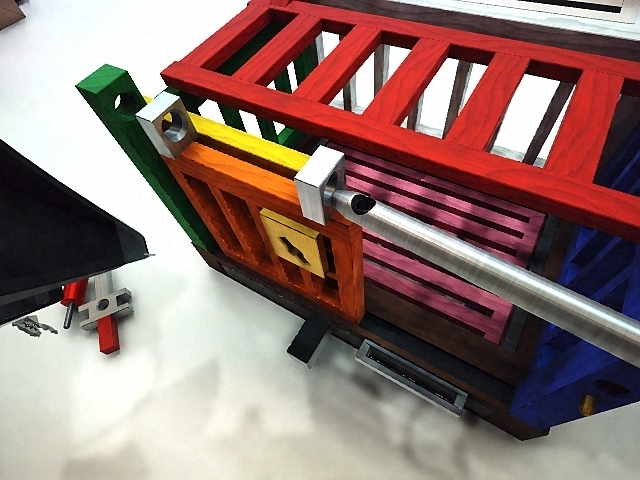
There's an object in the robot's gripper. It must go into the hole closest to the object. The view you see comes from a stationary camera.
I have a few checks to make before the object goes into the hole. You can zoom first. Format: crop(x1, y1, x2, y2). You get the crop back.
crop(280, 140, 430, 290)
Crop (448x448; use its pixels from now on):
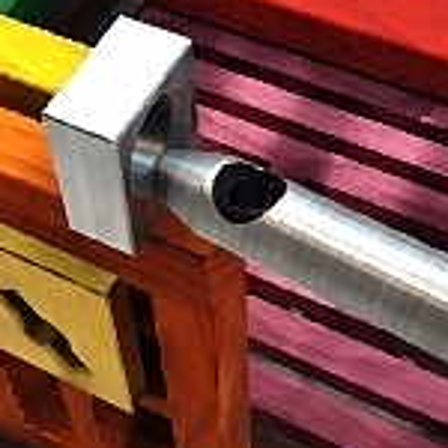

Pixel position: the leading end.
(163, 170)

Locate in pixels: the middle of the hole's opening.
(160, 141)

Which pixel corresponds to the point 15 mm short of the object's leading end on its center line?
(298, 235)

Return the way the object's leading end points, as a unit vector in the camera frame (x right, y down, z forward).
[-0.78, -0.44, 0.45]

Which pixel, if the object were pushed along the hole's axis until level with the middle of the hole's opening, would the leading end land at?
(152, 165)

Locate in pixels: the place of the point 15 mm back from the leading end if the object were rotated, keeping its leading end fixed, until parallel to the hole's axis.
(307, 227)

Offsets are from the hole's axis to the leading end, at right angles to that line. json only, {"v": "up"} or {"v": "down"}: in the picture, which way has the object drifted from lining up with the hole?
{"v": "down"}

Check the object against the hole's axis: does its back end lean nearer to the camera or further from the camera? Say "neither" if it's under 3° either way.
nearer

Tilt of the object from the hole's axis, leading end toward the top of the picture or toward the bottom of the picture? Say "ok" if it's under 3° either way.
up
